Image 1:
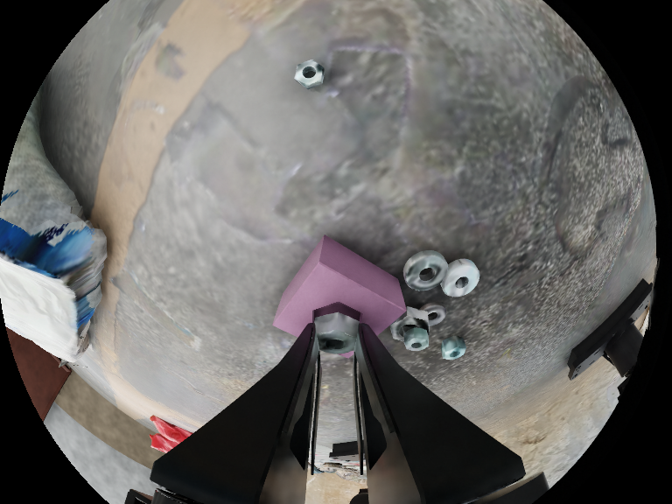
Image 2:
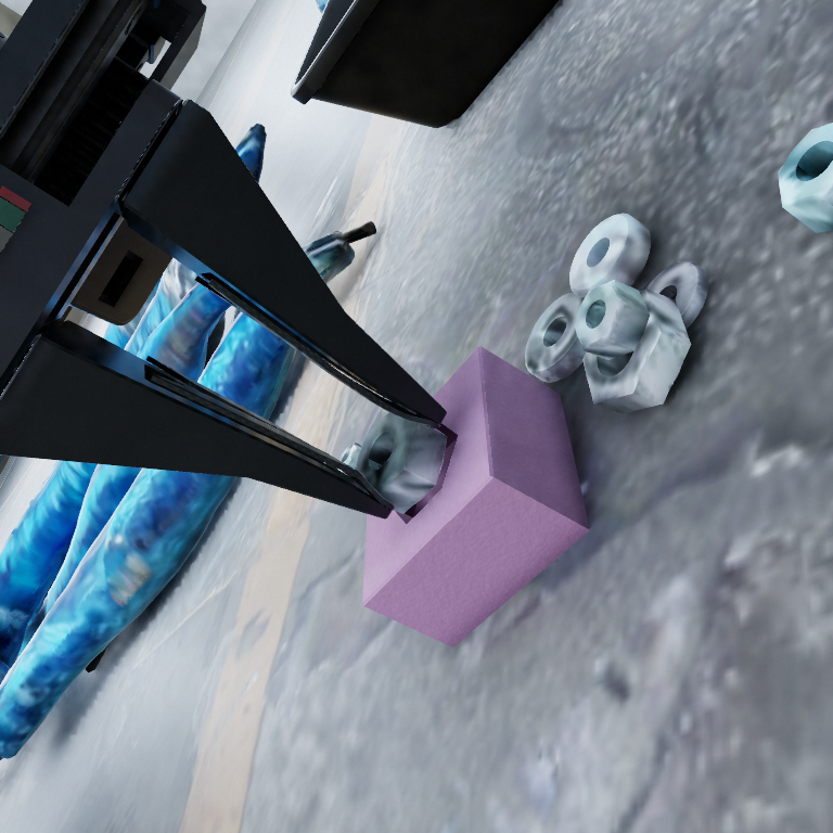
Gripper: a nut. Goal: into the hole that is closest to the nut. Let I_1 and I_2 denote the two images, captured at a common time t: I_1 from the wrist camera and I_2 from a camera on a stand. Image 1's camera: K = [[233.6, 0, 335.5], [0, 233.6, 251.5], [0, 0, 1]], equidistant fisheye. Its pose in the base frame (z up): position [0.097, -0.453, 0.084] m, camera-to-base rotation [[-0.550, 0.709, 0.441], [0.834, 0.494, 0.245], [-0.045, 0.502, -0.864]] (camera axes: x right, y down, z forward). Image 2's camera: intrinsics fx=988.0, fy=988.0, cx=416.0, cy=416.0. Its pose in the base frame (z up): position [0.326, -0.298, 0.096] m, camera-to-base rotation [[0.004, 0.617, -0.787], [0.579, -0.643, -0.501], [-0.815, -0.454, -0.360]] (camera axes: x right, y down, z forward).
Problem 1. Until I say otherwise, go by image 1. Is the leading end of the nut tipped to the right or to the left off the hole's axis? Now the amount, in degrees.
1 degree right
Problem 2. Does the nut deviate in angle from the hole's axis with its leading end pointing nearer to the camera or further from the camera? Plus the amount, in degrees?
8 degrees nearer
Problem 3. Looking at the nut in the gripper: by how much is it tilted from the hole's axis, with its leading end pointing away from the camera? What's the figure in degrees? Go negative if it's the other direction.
-8
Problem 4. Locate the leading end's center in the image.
(336, 325)
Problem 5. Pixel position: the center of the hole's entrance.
(336, 322)
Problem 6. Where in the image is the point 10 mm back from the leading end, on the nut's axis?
(335, 344)
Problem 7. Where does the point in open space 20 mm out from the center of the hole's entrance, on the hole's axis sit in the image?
(334, 358)
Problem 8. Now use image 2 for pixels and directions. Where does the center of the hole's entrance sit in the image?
(423, 471)
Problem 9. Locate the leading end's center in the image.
(417, 468)
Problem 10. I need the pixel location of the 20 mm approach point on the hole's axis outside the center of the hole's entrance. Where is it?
(346, 430)
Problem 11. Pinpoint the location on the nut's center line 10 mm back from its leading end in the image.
(381, 450)
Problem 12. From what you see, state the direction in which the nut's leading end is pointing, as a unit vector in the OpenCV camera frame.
[0.77, 0.41, 0.49]
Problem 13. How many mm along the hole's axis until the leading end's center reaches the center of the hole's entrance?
2 mm
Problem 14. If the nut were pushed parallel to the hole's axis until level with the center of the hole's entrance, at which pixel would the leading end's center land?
(423, 471)
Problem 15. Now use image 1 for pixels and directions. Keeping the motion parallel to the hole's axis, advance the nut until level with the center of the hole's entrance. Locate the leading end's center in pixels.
(336, 322)
